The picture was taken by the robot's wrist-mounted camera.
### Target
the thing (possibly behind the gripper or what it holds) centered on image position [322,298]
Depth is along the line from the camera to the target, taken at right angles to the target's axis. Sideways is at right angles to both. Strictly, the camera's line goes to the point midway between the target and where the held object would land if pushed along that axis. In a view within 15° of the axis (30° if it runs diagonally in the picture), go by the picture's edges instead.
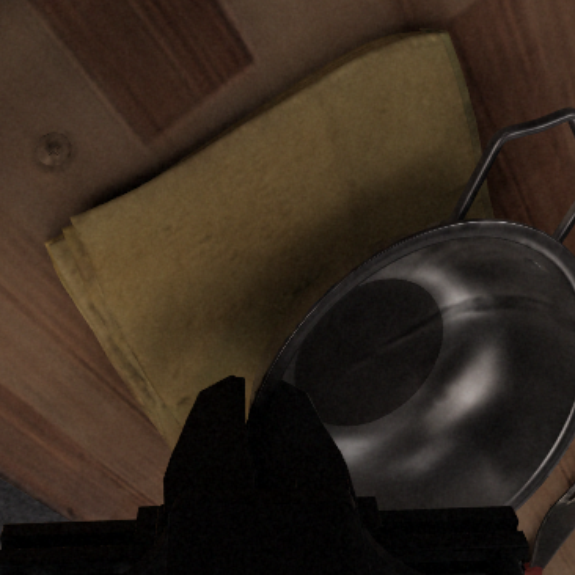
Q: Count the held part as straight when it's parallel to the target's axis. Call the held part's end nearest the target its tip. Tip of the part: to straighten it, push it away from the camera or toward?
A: Toward

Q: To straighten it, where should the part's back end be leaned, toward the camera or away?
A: It should be leaned away from the camera.

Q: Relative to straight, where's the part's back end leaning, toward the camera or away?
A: It's leaning toward the camera.

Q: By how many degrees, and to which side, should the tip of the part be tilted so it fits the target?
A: 4° to the right

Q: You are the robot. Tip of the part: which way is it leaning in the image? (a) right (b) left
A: b

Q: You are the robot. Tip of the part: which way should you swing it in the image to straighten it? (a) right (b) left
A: a

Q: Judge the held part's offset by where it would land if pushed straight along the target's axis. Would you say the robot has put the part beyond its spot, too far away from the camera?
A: Yes
